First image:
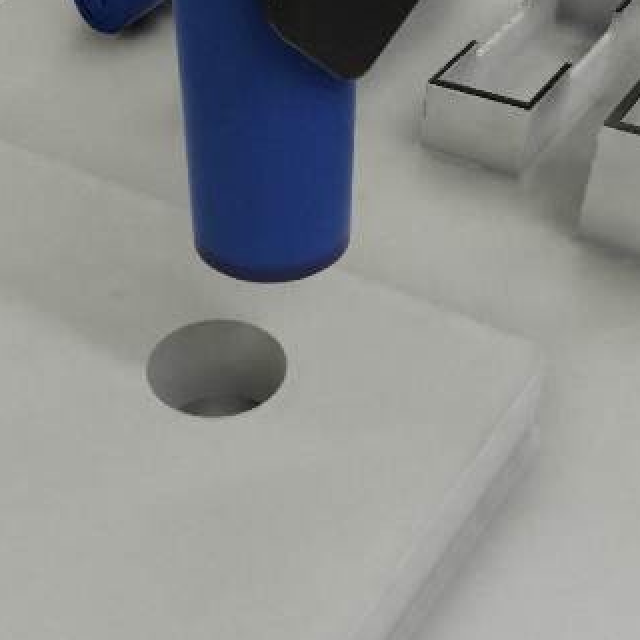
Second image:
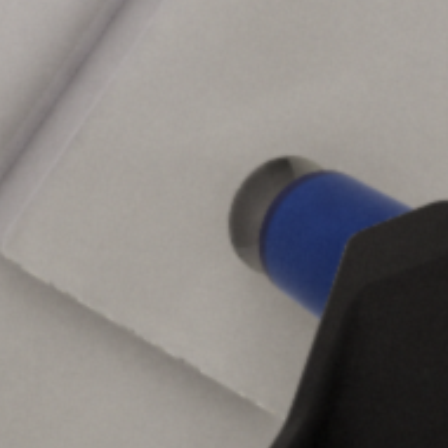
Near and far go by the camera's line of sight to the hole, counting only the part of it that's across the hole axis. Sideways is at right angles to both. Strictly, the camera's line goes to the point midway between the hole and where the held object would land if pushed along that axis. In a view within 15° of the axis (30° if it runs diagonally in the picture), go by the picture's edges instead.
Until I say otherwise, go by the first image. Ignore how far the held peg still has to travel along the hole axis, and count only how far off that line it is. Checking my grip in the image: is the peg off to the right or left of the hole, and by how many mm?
Right, 6.9 mm
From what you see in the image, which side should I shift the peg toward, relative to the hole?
The left
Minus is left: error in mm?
6.9 mm
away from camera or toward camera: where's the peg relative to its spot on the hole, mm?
toward camera, 4.4 mm
